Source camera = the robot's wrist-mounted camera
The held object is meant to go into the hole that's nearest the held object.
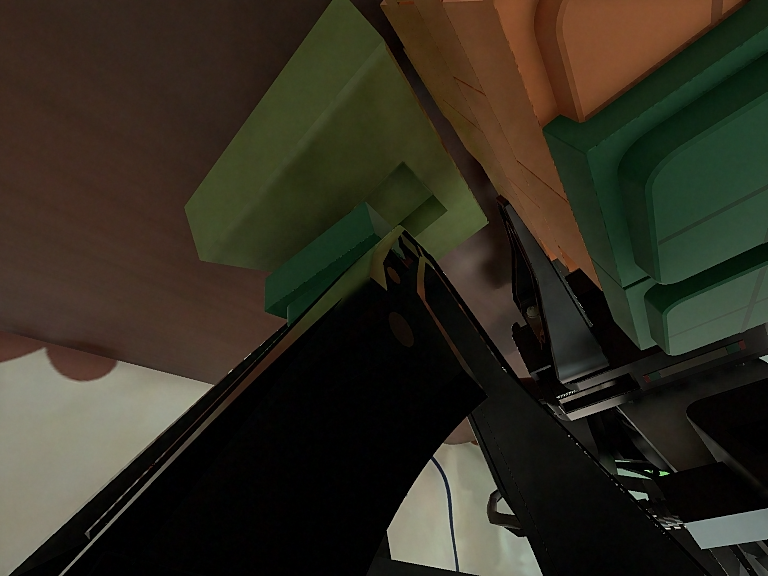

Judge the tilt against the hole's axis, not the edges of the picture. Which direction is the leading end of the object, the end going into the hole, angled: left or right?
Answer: right
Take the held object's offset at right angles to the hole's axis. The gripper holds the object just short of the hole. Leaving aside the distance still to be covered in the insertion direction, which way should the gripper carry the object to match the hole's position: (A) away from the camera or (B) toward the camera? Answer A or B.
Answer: A
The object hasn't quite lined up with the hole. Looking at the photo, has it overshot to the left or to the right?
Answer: It has overshot to the left.
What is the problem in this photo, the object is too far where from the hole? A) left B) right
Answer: A
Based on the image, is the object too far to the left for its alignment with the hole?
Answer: Yes
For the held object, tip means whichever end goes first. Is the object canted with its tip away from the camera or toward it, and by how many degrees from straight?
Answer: Tip away from the camera, 15°
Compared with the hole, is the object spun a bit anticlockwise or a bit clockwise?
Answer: clockwise
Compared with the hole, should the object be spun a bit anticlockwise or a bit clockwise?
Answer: anticlockwise
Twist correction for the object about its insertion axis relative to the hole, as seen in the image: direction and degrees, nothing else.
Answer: counterclockwise 2°
